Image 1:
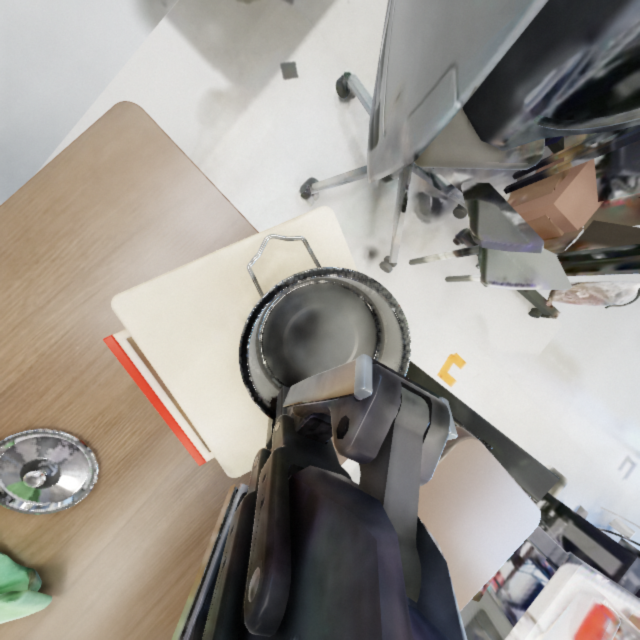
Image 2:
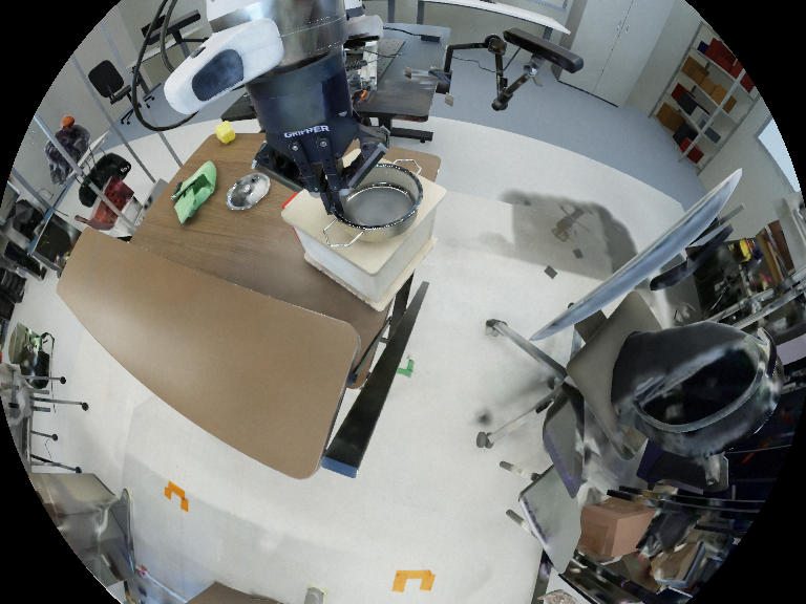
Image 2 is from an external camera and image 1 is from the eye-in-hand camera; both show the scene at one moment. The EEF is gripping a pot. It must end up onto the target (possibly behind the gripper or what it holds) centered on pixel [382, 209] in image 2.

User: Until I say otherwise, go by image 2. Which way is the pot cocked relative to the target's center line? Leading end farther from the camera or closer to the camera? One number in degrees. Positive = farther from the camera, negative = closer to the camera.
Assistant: -2
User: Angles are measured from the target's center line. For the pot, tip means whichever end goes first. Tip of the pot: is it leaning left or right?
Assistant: Right.
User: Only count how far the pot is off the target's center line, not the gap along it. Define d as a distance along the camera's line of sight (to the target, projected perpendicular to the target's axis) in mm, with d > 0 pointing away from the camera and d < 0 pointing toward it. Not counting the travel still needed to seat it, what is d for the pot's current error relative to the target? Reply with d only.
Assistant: -5.7
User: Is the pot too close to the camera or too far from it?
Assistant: Too close
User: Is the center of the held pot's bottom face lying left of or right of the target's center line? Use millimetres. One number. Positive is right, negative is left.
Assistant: -5.2
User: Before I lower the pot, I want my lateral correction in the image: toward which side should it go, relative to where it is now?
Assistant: The right.
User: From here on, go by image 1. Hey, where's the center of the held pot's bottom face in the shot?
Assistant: (321, 341)
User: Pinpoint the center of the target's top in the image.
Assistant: (316, 330)
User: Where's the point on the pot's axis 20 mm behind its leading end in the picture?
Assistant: (326, 350)
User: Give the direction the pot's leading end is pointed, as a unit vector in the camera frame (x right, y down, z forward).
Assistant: [-0.15, -0.18, 0.97]
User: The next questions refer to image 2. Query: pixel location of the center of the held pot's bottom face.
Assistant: (378, 211)
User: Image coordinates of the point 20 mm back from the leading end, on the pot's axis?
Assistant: (376, 199)
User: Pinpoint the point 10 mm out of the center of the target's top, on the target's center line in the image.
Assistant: (382, 203)
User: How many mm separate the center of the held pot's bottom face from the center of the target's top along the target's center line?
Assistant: 3.1 mm
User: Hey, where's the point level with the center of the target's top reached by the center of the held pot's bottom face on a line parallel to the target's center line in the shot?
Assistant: (378, 213)
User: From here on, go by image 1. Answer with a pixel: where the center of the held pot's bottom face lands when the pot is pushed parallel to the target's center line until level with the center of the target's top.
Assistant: (320, 340)
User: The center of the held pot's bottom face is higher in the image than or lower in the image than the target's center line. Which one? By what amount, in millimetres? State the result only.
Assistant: 7.1 mm lower
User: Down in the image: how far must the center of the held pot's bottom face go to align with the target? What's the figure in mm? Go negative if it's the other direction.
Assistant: -7.1
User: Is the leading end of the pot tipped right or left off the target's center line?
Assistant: right
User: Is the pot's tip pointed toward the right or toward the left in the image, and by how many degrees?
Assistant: Toward the right, 3°
